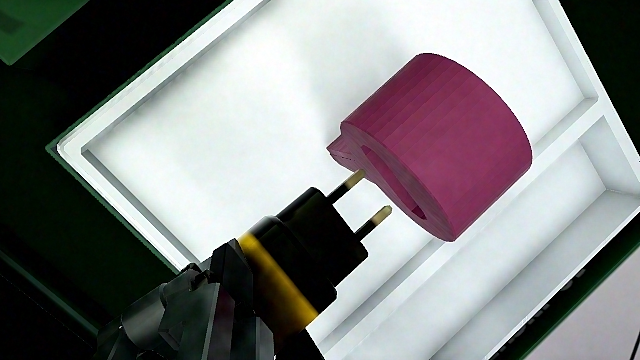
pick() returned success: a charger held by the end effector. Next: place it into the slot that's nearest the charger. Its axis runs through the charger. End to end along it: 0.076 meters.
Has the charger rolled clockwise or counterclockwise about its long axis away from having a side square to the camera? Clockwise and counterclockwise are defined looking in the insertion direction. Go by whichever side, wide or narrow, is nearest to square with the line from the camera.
clockwise
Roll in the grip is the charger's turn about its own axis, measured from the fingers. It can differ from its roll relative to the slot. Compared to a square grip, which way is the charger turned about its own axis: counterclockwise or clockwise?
counterclockwise
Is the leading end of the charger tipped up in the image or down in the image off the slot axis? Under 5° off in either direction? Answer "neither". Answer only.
neither
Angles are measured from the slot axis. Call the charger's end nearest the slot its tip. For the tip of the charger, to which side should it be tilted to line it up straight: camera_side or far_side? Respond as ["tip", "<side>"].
["tip", "camera_side"]
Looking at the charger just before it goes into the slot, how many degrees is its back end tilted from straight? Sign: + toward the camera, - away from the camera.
+7°
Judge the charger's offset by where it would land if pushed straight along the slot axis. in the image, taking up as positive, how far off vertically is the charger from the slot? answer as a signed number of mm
+2.6 mm
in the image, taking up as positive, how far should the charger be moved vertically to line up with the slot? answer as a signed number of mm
-2.6 mm
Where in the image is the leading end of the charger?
[377, 189]
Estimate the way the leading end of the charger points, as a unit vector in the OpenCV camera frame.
[0.75, -0.63, 0.22]
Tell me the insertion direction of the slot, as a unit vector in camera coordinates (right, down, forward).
[0.74, -0.67, 0.10]
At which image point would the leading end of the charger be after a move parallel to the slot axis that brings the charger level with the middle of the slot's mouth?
[389, 178]
